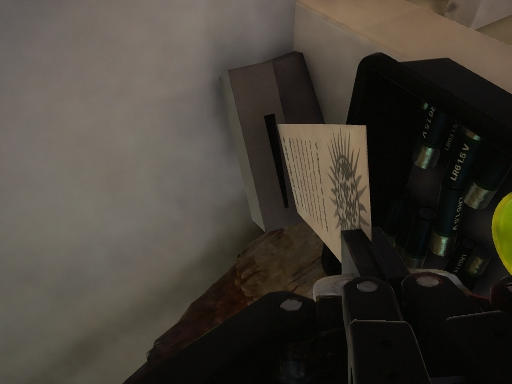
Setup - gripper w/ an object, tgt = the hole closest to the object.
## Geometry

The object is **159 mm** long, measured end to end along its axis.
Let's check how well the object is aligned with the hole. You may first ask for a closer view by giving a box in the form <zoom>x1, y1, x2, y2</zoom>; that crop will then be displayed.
<zoom>230, 30, 480, 280</zoom>
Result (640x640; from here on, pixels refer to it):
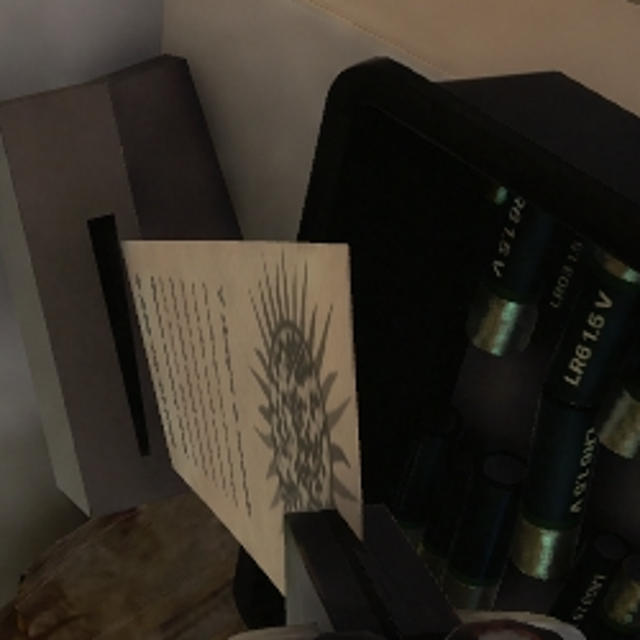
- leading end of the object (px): x=147, y=355
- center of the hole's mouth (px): x=118, y=338
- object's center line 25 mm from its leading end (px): x=165, y=366
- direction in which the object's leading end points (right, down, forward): [-0.09, -0.13, 0.99]
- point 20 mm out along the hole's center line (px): x=138, y=344
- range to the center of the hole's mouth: 32.6 cm
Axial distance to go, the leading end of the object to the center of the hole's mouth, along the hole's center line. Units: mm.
Can't tell exactly when looking along the axis: about 9 to 42 mm. A side view would settle it.
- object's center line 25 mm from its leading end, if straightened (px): x=176, y=364
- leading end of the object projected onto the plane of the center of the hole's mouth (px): x=132, y=351
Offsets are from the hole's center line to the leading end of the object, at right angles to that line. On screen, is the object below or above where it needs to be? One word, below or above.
below
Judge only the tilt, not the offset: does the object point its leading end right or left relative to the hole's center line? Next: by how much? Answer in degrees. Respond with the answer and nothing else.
5 degrees right
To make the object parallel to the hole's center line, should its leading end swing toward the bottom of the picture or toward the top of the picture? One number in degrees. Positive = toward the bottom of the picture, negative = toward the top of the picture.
1
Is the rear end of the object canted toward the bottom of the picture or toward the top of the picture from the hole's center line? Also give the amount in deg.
1 degree down
